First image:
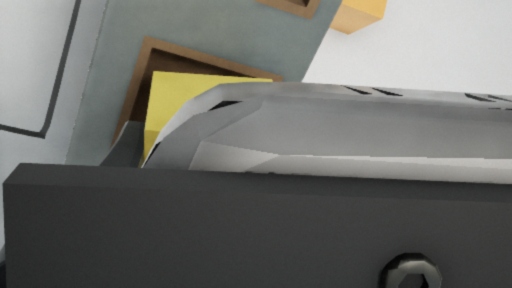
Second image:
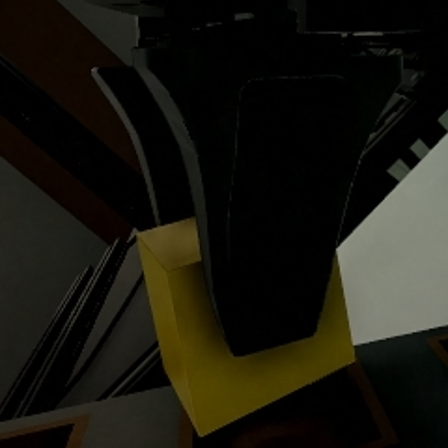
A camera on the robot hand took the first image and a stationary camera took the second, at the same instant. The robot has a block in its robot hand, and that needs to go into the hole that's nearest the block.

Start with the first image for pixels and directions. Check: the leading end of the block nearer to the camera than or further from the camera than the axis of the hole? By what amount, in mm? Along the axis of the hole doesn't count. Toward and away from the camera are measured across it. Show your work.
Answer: The first image: leading end at (209, 127), hole at (194, 114)
The second image: leading end at (257, 365), hole at (281, 415)
Let g be the gap along the axis, d the offset away from the first image's camera, and s the offset to the right in the first image
s ≈ 5.3 mm
In the first image it looks 4.4 mm out along the axis: 0.57 g + 0.82 d - 0.02 s = 4.4
In the second image it looks 13.2 mm out along the axis: 0.88 g + 0.19 d + 0.44 s = 13.2
Solving: g = 13.1 mm, d = -3.6 mm
Answer: Nearer, 3.6 mm
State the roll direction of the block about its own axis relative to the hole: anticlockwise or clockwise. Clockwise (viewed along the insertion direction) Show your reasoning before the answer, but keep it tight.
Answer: Across its leading end, its midline runs from (151, 124) to (265, 130)
Matched to the hole, that would run from (153, 111) to (261, 142)
So it's rolled about 14° anticlockwise
Answer: Anticlockwise
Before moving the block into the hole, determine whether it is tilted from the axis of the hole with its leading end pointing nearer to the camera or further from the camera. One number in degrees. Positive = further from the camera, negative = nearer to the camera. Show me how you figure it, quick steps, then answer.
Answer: Leading end at (209, 127)
10 mm back along its center line: (209, 141)
If it were straight, that would be at (210, 144)
The difference has a component of 2.8 px nearer to the camera
At about 2.36 px/mm, that's 2.8 / 2.36 = 1.2 mm
Its tail end leans asin(1.2 / 10) = 7° that way, so its leading end points further from the camera
Answer: +7
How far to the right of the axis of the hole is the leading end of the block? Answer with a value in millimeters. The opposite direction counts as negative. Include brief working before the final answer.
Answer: Leading end at (209, 127), hole at (194, 114)
Gap along the axis ≈ 13.2 mm
Pushed straight in, it lands at (208, 106)
Its miss has a component of 14.3 px to the right
Scale that way ≈ 2.71 px/mm
Offset = 14.3 / 2.71 = 5.3 mm
Answer: +5.3
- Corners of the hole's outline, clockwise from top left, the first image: (152, 47), (271, 82), (229, 172), (120, 146)
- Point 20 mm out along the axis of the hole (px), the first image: (194, 147)
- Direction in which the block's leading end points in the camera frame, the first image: [-0.09, -0.51, 0.86]
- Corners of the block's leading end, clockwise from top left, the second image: (163, 369), (298, 312), (356, 361), (200, 438)
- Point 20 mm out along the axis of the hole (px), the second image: (276, 342)
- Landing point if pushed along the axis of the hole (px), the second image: (260, 413)
